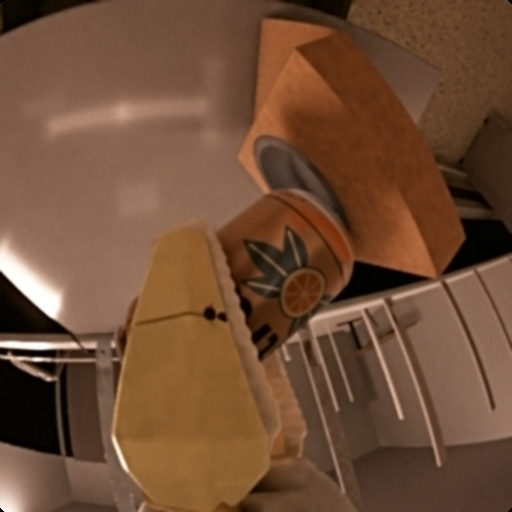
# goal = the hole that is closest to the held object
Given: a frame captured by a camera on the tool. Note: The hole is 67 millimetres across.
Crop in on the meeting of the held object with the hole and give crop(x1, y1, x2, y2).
crop(200, 60, 510, 370)
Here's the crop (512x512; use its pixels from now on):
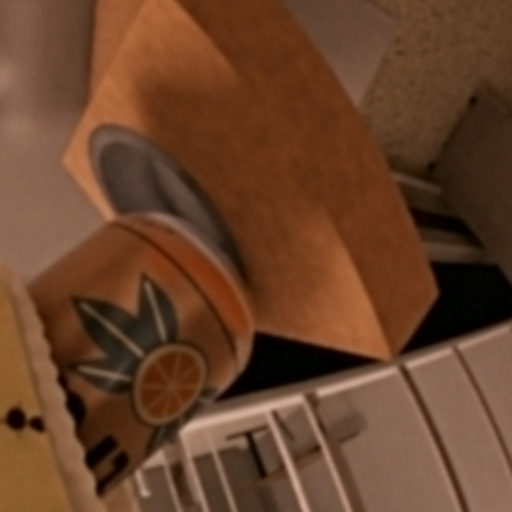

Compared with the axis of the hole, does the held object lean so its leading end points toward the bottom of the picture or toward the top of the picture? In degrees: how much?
0.1° down

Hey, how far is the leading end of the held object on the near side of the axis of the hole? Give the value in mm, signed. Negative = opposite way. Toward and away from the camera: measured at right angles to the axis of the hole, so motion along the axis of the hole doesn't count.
5.4

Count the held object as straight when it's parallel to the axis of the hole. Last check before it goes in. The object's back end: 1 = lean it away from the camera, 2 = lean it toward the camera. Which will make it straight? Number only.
1

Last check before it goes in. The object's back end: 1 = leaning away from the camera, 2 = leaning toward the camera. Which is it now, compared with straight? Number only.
2

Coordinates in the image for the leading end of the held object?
(195, 279)

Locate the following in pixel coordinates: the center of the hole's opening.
(160, 223)

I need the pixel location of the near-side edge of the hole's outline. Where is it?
(188, 188)

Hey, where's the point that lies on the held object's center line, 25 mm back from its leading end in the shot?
(141, 325)

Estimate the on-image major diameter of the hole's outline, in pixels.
192

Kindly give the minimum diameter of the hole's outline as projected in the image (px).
71

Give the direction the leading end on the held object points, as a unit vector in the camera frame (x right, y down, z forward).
[0.76, -0.63, 0.17]

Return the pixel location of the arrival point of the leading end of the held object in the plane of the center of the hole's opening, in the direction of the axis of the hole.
(205, 270)

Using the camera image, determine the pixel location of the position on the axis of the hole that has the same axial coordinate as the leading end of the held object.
(149, 231)
